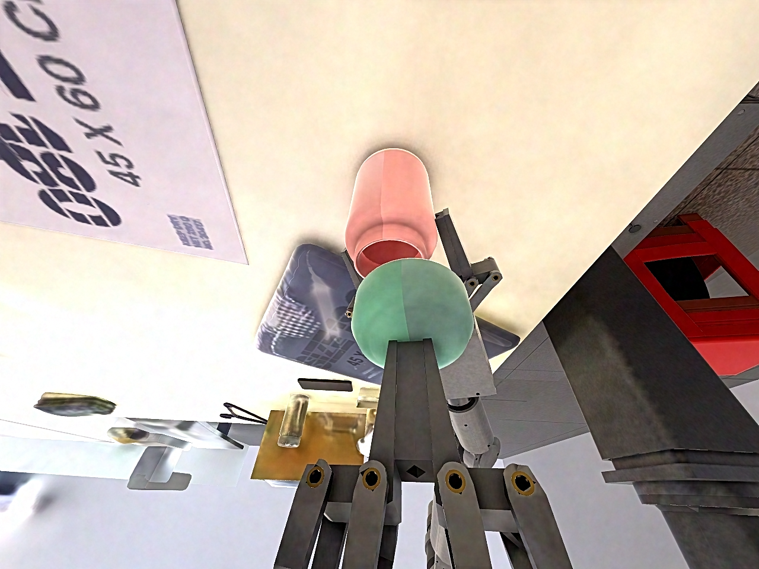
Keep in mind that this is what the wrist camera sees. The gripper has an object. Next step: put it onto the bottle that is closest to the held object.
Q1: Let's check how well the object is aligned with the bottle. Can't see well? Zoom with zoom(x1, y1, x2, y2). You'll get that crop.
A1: zoom(310, 150, 520, 360)
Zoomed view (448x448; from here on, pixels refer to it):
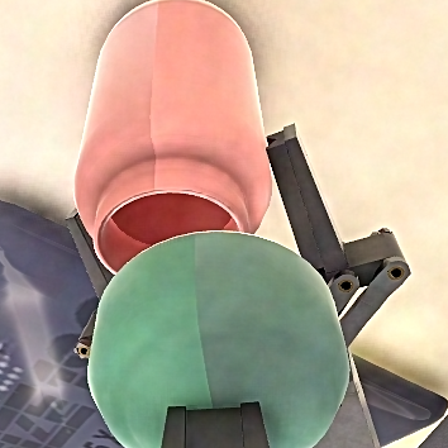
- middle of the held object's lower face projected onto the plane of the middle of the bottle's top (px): (209, 241)
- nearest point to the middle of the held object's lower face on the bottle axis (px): (168, 328)
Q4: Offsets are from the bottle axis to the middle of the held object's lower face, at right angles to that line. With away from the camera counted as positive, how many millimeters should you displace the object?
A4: 1.3 mm
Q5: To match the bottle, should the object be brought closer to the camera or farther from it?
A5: Farther
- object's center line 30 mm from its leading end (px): (215, 395)
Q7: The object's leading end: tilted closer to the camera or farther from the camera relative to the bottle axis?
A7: farther
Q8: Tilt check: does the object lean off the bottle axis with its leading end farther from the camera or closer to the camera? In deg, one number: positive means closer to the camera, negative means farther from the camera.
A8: -15
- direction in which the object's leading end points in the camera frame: [0.08, -0.57, 0.82]
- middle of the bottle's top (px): (170, 244)
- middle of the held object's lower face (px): (213, 325)
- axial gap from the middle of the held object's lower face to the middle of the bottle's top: 38.0 mm
